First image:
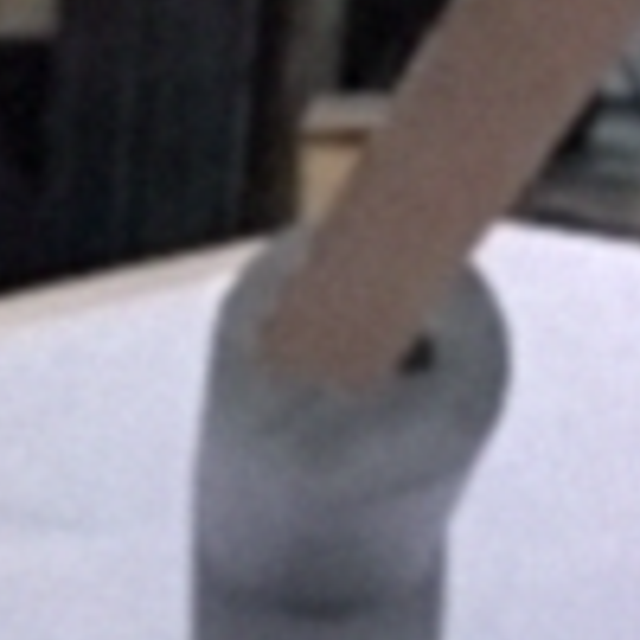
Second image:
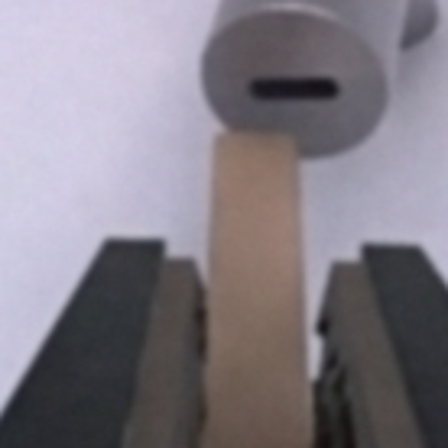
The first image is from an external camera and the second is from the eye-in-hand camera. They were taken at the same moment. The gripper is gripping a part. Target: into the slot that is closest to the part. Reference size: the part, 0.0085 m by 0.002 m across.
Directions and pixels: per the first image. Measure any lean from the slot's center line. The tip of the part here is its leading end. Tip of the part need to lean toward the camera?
No
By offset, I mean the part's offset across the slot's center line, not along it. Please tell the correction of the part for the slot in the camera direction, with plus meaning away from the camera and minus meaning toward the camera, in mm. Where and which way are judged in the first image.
+3.7 mm
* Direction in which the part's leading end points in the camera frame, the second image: [-0.01, -0.72, 0.70]
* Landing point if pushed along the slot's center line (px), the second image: (262, 111)
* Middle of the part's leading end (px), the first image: (311, 372)
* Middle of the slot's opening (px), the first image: (363, 352)
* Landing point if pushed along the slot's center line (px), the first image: (305, 396)
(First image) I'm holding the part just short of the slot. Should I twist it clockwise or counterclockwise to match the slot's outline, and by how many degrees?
Counterclockwise, 12 degrees.
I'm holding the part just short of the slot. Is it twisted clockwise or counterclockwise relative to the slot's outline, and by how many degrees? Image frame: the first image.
Clockwise, 12 degrees.
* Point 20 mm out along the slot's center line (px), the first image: (407, 216)
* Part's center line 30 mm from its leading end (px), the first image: (495, 89)
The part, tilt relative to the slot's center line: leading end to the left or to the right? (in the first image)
Left
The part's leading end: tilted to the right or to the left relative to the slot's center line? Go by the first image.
Left
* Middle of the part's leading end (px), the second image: (255, 138)
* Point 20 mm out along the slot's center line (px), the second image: (257, 235)
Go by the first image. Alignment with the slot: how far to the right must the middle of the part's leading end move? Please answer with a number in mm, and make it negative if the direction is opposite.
2.7
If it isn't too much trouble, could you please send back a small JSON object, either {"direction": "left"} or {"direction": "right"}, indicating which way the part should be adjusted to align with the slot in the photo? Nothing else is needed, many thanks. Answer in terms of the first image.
{"direction": "right"}
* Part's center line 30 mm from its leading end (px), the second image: (256, 342)
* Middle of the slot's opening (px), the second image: (293, 89)
